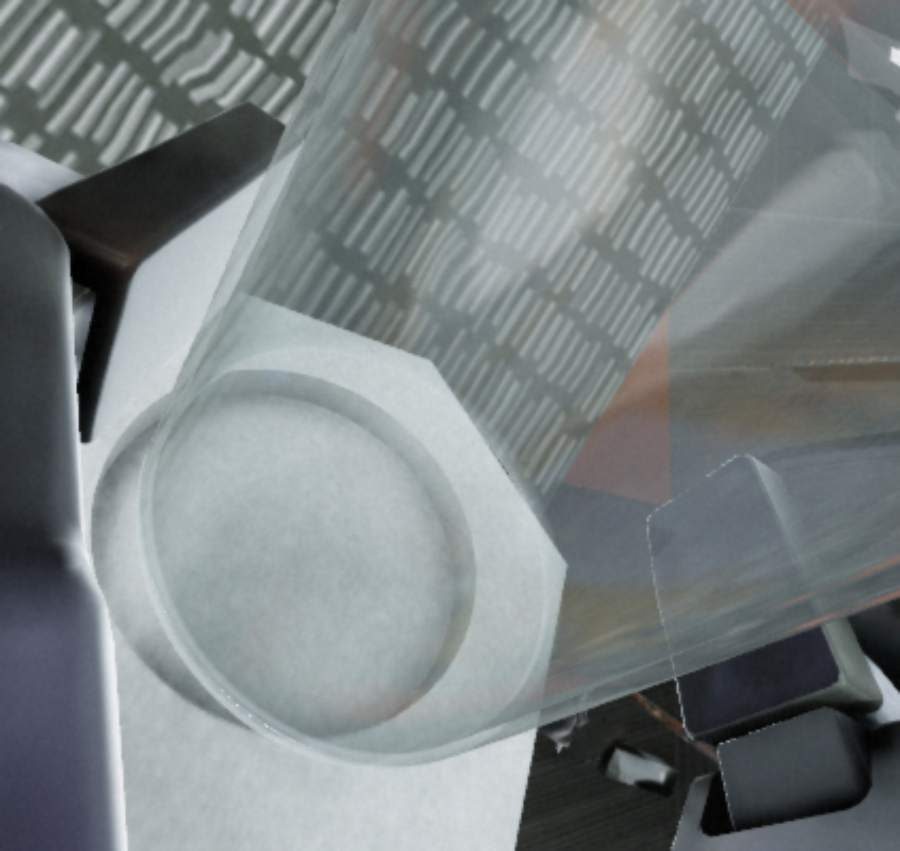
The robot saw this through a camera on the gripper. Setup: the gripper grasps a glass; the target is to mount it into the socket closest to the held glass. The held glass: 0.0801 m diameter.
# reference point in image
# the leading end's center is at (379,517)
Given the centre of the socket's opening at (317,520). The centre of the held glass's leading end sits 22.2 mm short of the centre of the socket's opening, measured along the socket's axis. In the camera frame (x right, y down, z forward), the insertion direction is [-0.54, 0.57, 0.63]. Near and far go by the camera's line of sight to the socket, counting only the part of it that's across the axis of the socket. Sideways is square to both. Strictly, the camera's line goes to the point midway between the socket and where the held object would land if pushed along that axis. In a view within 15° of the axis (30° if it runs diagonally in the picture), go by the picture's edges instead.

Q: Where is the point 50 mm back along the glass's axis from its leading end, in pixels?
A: (562,343)
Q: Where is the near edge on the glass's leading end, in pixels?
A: (219,705)
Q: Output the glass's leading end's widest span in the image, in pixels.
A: 454 px
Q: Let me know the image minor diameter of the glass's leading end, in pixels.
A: 377 px
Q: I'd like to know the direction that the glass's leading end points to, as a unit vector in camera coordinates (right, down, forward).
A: [-0.54, 0.55, 0.64]
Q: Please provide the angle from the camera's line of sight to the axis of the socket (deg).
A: 35.6°
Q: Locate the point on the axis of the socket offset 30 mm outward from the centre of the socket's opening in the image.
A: (382,446)
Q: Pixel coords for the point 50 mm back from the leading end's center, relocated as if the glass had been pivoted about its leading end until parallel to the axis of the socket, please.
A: (561,337)
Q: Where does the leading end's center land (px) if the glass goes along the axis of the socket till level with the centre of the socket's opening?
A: (330,566)
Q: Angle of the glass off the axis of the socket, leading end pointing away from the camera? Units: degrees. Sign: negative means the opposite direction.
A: +1.2
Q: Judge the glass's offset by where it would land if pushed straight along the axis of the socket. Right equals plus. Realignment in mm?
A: -8.7 mm
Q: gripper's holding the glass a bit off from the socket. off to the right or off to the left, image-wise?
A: to the right
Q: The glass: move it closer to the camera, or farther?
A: Farther
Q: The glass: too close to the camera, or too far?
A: Too close
